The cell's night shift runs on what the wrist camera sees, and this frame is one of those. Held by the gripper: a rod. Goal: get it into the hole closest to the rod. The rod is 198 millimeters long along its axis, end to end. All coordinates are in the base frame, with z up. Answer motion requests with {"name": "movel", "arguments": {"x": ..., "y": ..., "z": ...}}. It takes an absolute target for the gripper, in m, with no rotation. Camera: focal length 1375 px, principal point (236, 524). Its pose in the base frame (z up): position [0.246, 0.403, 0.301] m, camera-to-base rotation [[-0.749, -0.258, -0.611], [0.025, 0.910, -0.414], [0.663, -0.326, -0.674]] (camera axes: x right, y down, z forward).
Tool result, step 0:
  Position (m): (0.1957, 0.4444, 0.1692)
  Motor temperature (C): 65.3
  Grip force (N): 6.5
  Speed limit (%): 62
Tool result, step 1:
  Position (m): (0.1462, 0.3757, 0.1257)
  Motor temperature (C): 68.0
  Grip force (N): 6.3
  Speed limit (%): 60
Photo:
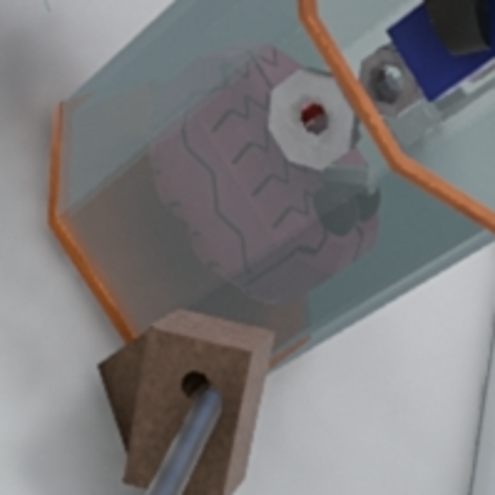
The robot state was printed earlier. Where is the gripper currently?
(0.1462, 0.3757, 0.1257)

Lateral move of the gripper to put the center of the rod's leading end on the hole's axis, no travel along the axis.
{"name": "movel", "arguments": {"x": 0.1498, "y": 0.3741, "z": 0.1223}}

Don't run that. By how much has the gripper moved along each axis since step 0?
(-0.0495, -0.0687, -0.0435)
